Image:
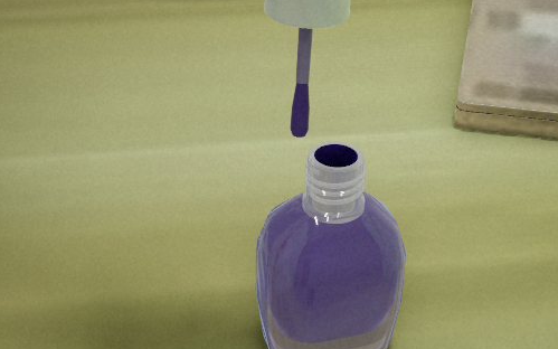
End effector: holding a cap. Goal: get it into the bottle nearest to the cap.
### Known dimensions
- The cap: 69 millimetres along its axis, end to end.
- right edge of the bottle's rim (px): [357, 156]
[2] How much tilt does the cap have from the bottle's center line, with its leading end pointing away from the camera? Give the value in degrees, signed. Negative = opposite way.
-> -5
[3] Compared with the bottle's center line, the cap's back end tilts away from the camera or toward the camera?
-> away
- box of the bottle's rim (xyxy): [314, 143, 357, 166]
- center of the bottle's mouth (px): [336, 155]
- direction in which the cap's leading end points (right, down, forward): [-0.08, 0.89, 0.45]
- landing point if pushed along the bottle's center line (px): [298, 144]
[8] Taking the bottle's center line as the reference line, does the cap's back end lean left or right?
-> right
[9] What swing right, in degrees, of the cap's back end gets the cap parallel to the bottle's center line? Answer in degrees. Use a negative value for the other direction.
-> -2
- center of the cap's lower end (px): [298, 134]
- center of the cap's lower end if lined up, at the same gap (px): [336, 144]
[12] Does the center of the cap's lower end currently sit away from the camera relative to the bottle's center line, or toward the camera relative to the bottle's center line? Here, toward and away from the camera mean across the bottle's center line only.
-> away
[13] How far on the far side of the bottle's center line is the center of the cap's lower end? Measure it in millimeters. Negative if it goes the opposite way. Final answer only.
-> 3
